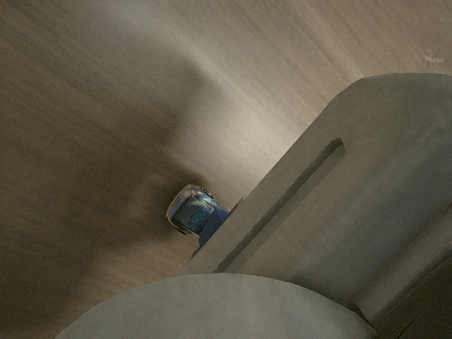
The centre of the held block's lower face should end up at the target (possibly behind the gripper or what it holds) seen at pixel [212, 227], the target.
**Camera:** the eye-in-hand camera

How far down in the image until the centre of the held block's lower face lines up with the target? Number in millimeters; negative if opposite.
4

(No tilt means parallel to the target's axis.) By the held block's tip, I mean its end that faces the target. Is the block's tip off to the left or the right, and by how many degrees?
The right, 6.7°

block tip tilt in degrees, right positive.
6.7

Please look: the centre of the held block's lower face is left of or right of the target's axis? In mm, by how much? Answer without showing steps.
right, 4 mm

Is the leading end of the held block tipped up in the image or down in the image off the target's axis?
up
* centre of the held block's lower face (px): [223, 229]
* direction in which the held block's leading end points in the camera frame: [-0.19, -0.33, 0.92]
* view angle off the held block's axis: 33.0°
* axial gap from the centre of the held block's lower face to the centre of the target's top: 12 mm
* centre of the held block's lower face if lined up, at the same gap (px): [217, 235]
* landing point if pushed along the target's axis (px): [218, 221]
